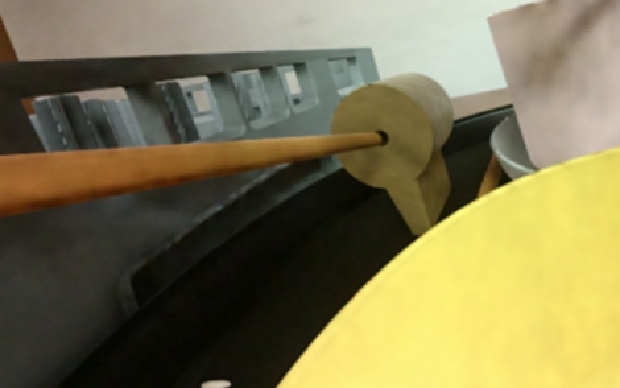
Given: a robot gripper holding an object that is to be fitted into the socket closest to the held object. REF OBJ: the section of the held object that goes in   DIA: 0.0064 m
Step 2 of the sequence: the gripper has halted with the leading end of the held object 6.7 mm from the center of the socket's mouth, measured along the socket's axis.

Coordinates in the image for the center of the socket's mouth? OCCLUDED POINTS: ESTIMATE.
(380, 138)
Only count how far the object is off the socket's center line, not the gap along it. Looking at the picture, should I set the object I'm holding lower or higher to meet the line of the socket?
lower
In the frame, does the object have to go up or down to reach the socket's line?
It has to go down in the frame.
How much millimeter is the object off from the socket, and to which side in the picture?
1.1 mm to the right
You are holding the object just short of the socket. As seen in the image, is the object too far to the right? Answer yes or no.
Yes
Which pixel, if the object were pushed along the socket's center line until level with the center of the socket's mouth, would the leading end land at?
(382, 134)
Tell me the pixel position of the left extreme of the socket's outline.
(372, 138)
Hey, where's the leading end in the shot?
(376, 139)
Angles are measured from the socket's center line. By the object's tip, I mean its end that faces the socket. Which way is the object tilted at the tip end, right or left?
Right
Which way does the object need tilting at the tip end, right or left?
Left
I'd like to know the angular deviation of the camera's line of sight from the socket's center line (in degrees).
29
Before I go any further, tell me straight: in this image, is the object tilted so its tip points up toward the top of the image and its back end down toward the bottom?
No
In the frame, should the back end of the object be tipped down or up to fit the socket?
down
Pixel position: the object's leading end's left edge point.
(369, 139)
